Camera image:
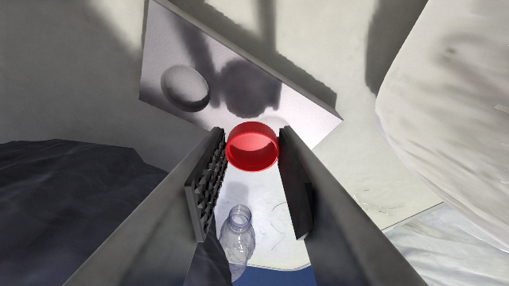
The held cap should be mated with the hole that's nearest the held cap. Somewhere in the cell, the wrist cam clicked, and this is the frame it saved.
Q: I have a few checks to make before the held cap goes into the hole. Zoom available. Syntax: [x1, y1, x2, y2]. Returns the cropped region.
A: [180, 30, 330, 180]
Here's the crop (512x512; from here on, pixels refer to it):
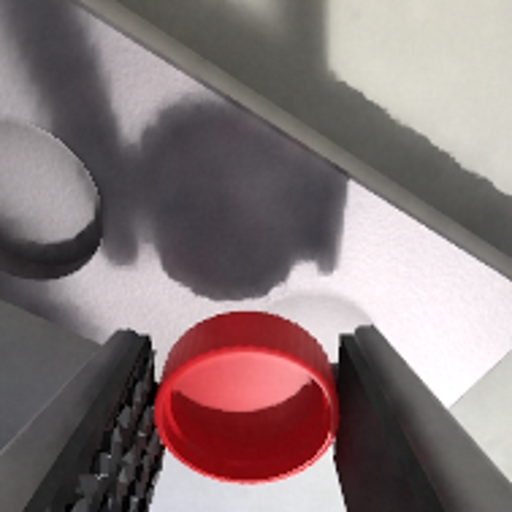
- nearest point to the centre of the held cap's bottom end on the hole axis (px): [314, 420]
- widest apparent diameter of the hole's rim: 139 px
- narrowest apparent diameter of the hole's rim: 113 px
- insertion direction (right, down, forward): [0.03, -0.62, 0.78]
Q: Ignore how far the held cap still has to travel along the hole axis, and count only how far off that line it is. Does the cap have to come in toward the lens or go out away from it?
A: out
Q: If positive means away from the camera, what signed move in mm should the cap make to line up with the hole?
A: +10 mm
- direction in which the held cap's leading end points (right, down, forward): [0.01, -0.62, 0.79]
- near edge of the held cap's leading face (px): [242, 306]
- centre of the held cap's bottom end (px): [248, 380]
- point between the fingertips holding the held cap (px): [247, 399]
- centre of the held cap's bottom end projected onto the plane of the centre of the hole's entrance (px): [251, 314]
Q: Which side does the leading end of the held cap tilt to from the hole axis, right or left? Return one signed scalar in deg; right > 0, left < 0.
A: -1
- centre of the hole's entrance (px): [307, 350]
